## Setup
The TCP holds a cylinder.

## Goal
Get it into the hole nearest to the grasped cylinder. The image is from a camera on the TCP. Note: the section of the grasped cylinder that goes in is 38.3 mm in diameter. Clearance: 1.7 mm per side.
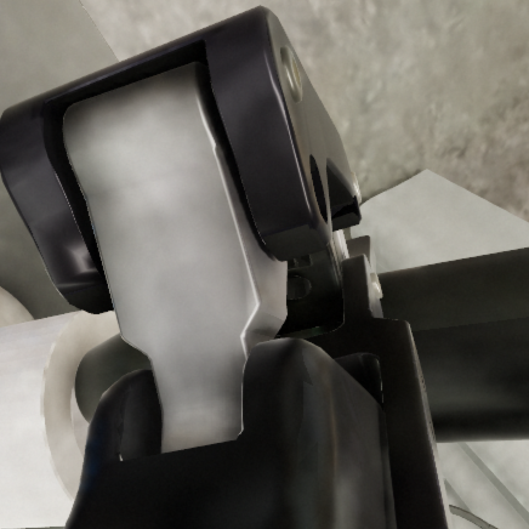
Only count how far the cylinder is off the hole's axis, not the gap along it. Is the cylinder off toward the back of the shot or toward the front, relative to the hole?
Toward the front

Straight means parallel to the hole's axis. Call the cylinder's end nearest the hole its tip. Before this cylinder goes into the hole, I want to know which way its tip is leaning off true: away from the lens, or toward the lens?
Away from the lens

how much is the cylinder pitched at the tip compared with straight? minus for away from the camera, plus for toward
-5.9°

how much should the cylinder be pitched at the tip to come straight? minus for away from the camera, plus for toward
+5.9°

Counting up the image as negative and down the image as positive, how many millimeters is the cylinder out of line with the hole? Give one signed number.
-7.5 mm

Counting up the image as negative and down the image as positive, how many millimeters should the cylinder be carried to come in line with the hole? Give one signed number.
+7.5 mm

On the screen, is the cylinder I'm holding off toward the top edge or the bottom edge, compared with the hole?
top

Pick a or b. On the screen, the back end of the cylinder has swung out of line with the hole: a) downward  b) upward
a

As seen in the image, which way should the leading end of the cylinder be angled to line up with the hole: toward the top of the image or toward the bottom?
bottom

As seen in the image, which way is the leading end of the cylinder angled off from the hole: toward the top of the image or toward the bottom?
top
